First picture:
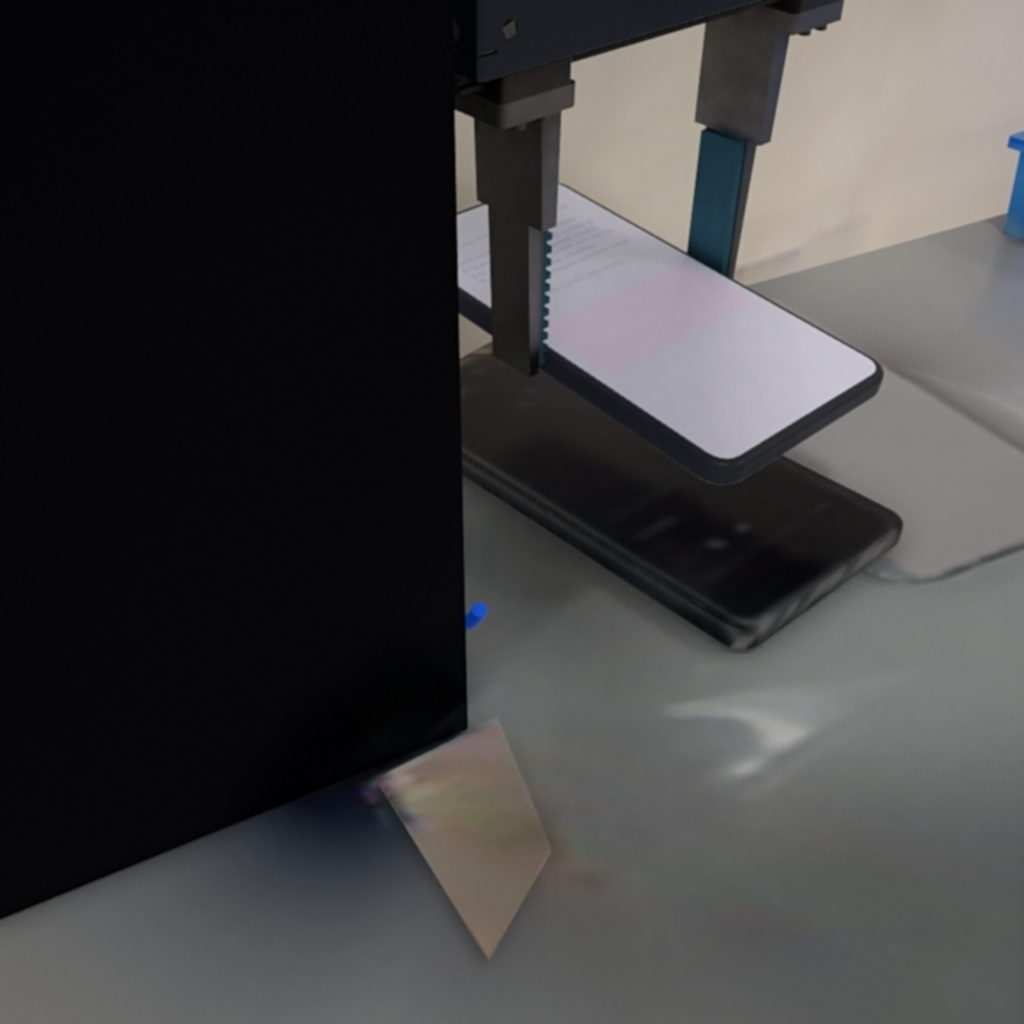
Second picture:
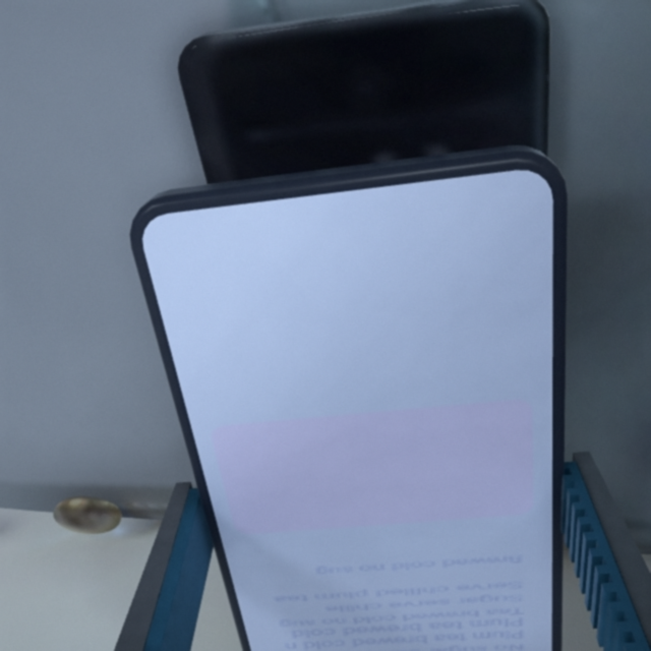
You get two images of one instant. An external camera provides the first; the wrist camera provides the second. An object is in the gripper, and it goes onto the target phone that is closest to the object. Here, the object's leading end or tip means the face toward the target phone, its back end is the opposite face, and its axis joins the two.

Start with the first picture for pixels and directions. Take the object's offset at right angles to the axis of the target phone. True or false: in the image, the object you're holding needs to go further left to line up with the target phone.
False

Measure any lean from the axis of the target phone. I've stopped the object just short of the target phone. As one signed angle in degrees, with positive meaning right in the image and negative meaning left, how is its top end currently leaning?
5°

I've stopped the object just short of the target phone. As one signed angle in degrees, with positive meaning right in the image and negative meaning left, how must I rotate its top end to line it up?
-5°

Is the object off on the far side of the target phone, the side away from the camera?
Yes

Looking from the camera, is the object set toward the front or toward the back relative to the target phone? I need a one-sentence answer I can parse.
It is set toward the back.

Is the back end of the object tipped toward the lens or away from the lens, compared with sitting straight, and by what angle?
Toward the lens, 4°

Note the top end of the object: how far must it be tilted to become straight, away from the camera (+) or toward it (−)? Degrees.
4°
